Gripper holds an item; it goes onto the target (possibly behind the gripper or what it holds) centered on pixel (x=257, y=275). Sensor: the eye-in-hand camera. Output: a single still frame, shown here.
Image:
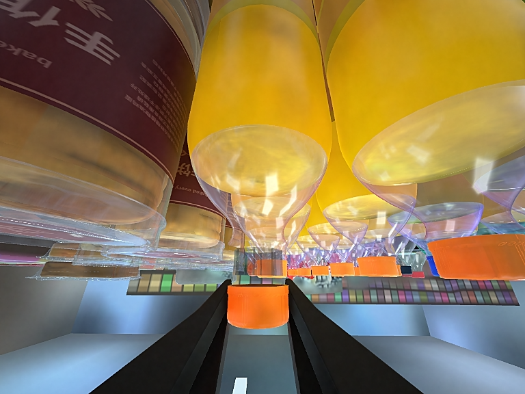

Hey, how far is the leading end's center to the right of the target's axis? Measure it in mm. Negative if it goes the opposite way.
0
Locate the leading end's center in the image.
(258, 285)
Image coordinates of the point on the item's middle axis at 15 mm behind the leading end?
(258, 318)
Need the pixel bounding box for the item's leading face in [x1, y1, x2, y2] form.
[227, 283, 288, 287]
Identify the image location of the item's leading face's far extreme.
(258, 283)
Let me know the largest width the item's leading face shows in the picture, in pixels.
61 px
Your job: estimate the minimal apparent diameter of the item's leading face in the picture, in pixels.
3 px
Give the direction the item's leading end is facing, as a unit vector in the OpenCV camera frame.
[0.00, -0.92, 0.38]
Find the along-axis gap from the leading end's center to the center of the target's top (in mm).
5 mm
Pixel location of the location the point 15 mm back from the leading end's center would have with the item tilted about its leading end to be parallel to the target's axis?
(257, 318)
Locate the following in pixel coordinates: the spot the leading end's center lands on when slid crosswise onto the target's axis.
(257, 285)
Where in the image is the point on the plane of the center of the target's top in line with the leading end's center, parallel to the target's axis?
(258, 275)
